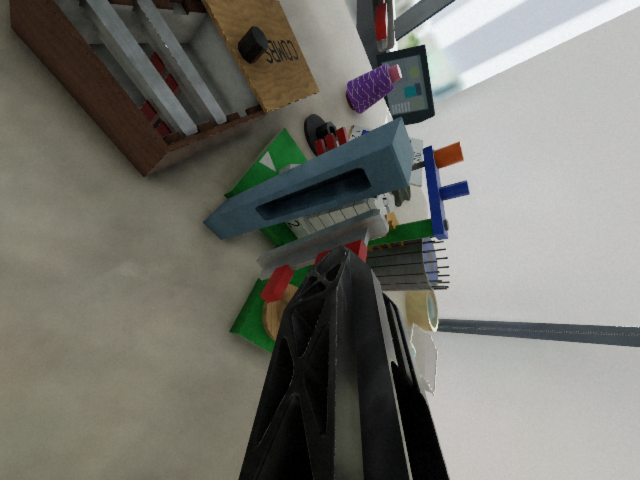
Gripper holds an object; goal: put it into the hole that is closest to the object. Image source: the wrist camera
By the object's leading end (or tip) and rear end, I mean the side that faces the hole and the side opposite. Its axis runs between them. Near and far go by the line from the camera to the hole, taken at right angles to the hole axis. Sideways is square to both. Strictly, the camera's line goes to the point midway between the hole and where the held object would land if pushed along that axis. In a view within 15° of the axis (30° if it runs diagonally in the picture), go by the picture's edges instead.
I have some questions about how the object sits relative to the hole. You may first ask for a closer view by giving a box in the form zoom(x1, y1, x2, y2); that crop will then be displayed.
zoom(180, 60, 490, 370)
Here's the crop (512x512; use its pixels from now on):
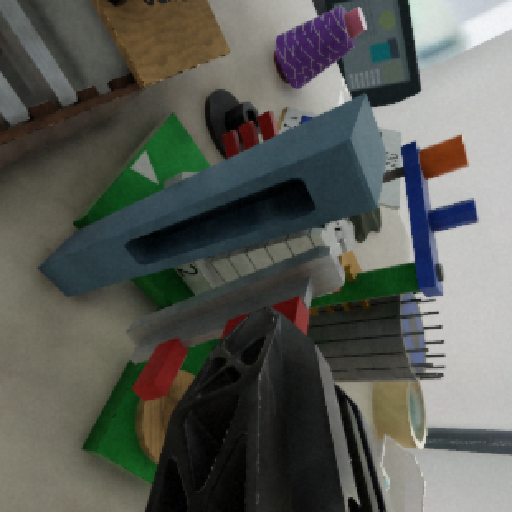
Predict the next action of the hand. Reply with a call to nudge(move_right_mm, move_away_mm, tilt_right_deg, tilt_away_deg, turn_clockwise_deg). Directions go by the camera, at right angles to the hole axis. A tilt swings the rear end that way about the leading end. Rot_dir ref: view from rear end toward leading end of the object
nudge(-18.2, -4.9, -1, 12, 3)
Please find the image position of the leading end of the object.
[223, 301]
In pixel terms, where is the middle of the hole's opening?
[203, 230]
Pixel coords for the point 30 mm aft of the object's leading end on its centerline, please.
[193, 365]
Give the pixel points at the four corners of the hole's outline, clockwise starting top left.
[121, 243], [300, 175], [318, 211], [140, 266]
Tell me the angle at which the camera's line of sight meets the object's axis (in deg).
41 deg
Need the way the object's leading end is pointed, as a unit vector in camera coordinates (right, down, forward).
[0.25, -0.59, 0.77]
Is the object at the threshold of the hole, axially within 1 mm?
No
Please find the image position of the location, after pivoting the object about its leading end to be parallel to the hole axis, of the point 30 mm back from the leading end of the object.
[185, 374]
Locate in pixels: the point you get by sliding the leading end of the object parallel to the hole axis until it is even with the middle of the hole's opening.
[242, 264]
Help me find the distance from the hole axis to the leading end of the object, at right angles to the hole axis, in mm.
19 mm
